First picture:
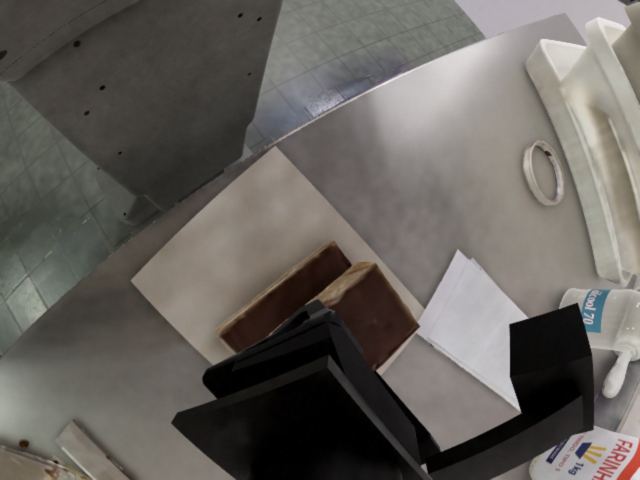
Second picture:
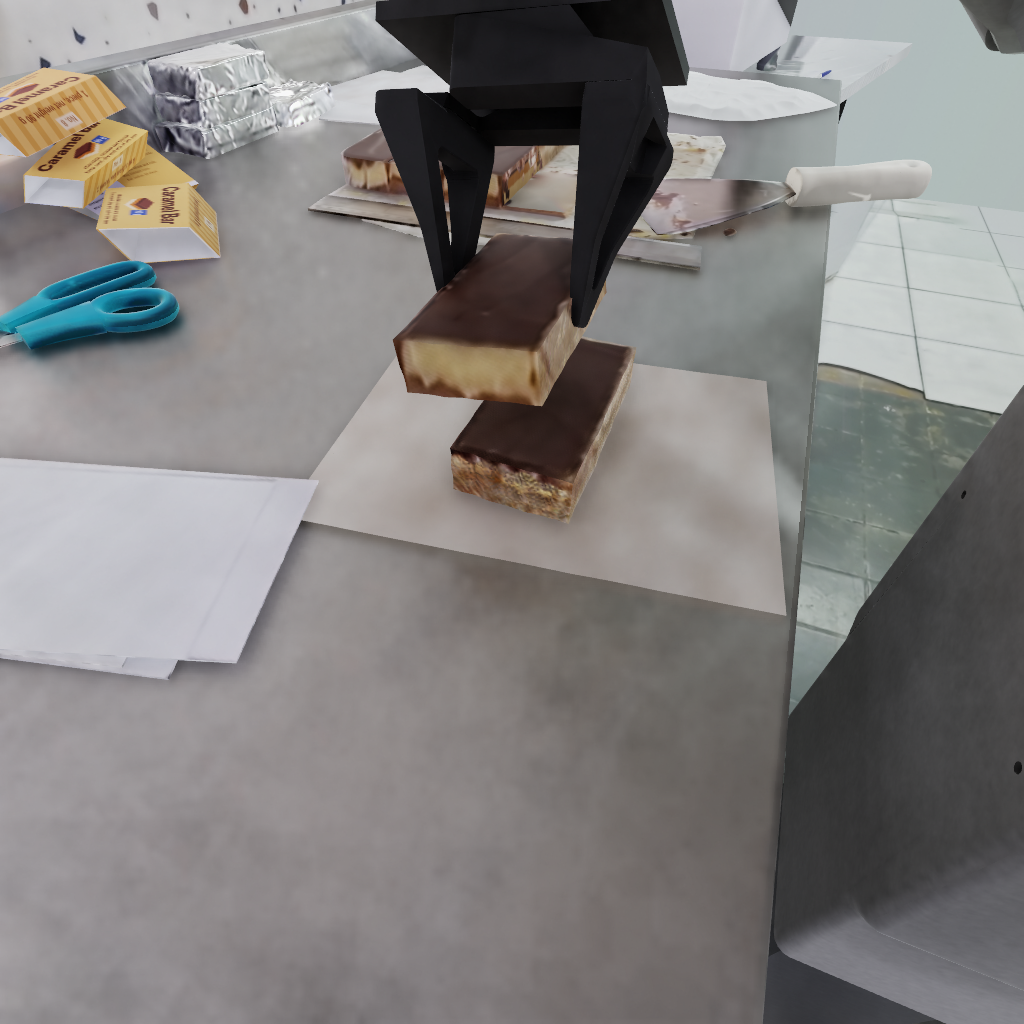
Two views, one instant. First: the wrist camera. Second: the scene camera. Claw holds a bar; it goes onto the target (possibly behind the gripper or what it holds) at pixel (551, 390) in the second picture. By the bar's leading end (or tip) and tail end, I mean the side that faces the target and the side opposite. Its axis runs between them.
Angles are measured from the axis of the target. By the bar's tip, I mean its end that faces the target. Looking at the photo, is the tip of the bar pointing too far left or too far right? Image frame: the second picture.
It's pointing too far right.
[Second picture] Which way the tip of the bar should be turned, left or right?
It should be turned to the left.
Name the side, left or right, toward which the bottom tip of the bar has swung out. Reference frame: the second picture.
right
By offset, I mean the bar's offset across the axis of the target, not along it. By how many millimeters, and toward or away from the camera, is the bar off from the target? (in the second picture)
1.3 mm away from the camera.
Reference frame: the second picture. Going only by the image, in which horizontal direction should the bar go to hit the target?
Rightward
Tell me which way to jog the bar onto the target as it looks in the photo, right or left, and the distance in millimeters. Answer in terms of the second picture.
Right, 16.7 millimeters
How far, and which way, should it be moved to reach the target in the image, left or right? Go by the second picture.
16.7 mm right
